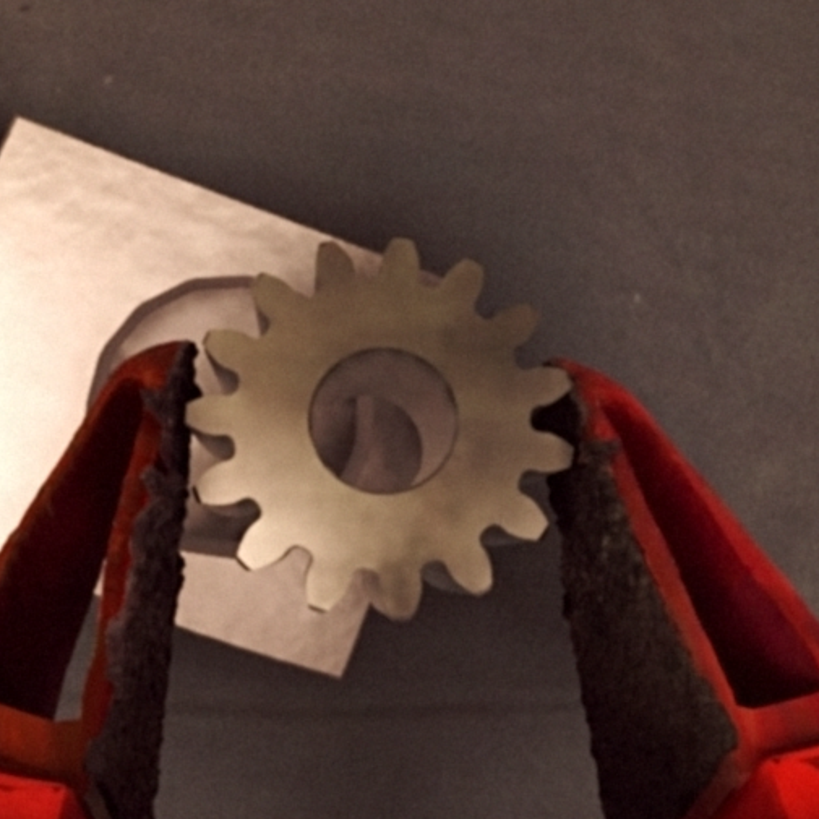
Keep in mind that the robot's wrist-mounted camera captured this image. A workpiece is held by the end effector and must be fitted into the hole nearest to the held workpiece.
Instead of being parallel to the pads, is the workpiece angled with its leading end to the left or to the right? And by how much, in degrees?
0 degrees
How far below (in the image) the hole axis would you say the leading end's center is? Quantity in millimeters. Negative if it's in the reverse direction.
4
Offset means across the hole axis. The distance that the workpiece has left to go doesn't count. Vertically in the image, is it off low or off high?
Low
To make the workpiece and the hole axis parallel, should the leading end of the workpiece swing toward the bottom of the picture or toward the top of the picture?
up
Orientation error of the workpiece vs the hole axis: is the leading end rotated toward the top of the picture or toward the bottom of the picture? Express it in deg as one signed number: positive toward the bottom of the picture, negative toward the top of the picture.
11
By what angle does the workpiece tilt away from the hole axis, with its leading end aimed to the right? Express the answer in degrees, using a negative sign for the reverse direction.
5
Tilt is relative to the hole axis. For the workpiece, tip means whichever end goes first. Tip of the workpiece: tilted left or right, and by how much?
Right by 5°
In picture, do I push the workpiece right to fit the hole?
No
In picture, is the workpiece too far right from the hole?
Yes
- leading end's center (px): (365, 451)
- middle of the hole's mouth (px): (229, 417)
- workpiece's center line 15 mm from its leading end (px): (375, 434)
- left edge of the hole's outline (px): (84, 413)
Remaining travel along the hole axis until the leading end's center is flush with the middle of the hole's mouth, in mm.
Hard to tell when looking along the axis: probably 5 to 18 mm. A look from the side would settle it.
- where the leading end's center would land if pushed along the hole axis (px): (350, 445)
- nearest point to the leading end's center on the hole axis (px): (230, 420)
